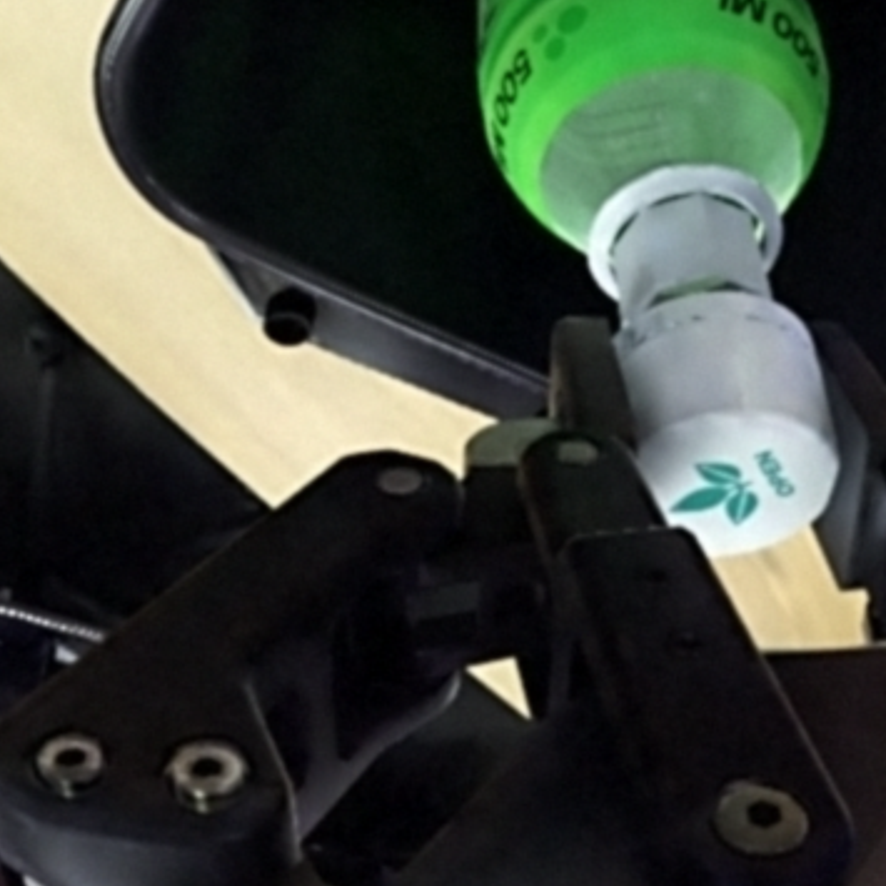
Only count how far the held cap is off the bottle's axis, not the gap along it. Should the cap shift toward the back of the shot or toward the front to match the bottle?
Toward the back
